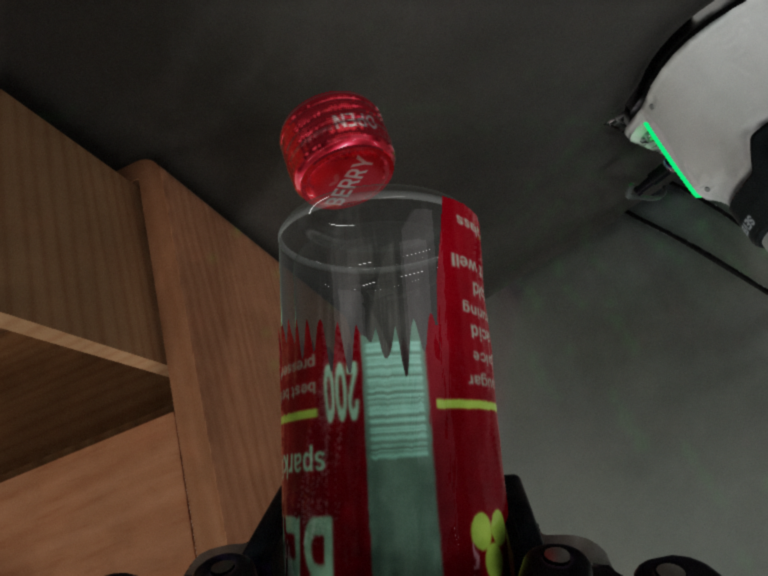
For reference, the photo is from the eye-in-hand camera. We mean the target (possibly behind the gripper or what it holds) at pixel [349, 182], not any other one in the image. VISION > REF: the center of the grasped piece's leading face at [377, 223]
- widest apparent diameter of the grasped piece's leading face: 184 px
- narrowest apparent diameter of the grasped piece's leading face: 76 px
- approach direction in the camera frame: [-0.30, -0.86, 0.40]
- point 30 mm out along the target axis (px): [384, 283]
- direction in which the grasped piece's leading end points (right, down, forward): [-0.06, -0.95, 0.30]
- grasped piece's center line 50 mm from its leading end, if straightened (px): [439, 395]
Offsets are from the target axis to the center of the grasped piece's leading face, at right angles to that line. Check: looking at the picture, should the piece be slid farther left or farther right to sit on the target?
Farther left
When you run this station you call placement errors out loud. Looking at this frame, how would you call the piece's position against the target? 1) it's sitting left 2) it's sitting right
2
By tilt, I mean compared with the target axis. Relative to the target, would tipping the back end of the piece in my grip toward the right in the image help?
Yes
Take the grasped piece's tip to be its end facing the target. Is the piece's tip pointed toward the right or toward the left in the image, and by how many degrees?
Toward the right, 15.1°
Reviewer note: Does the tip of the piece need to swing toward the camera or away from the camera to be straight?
The tip needs to swing 5.4° away from the camera.
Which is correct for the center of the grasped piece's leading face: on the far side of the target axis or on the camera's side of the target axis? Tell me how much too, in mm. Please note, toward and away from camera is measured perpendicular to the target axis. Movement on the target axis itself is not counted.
far side, 13 mm
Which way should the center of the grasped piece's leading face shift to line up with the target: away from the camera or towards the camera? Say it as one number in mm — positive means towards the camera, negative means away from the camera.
13
